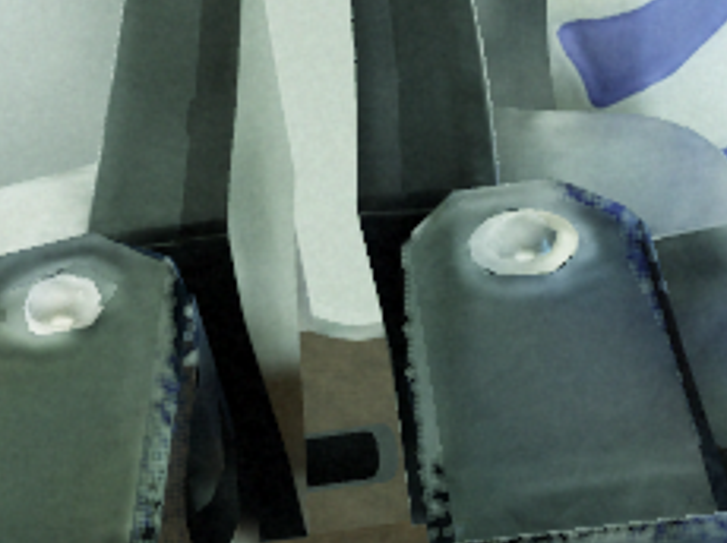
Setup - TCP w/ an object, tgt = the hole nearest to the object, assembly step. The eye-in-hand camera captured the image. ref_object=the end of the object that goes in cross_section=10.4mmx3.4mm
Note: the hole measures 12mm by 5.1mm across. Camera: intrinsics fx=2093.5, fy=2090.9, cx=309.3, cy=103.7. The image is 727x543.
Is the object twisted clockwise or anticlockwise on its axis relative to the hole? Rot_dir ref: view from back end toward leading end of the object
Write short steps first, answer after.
Across its leading end, its midline runs from (293, 332) to (426, 332)
Matched to the hole, that would run from (292, 341) to (426, 323)
So it's rolled about 11° clockwise
So: Clockwise
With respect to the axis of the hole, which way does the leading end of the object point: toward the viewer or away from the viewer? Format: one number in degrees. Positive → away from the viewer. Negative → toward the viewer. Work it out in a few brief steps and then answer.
If it were straight, the object would be seen about 50° from end-on
It's seen about 50° from end-on
Its back end leans 50 - 50 = 0°
So: 0
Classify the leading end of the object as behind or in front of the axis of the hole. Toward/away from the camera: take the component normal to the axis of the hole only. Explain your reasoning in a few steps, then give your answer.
Leading end at (359, 332), hole at (297, 464)
Gap along the axis ≈ 7.7 mm
Pushed straight in, it lands at (373, 411)
Its miss has a component of 37.2 px away from the viewer
Scale that way ≈ 9.26 px/mm
Offset = 37.2 / 9.26 = 4.0 mm
So: Behind
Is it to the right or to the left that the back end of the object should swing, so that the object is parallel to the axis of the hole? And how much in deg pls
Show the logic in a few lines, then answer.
Leading end at (359, 332)
20 mm back along its center line: (323, 105)
If it were straight, that would be at (318, 105)
The difference has a component of 4.8 px to the right
At about 14.91 px/mm, that's 4.8 / 14.91 = 0.3 mm
Its back end leans asin(0.3 / 20) = 1° that way, so its leading end points to the left
So: Left, 1°
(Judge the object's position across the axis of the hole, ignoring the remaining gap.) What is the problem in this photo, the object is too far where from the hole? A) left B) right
B
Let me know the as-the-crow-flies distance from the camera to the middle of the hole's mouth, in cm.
15.4 cm
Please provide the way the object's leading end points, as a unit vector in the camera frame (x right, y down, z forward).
[0.13, 0.82, 0.55]
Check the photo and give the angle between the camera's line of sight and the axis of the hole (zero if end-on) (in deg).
47°
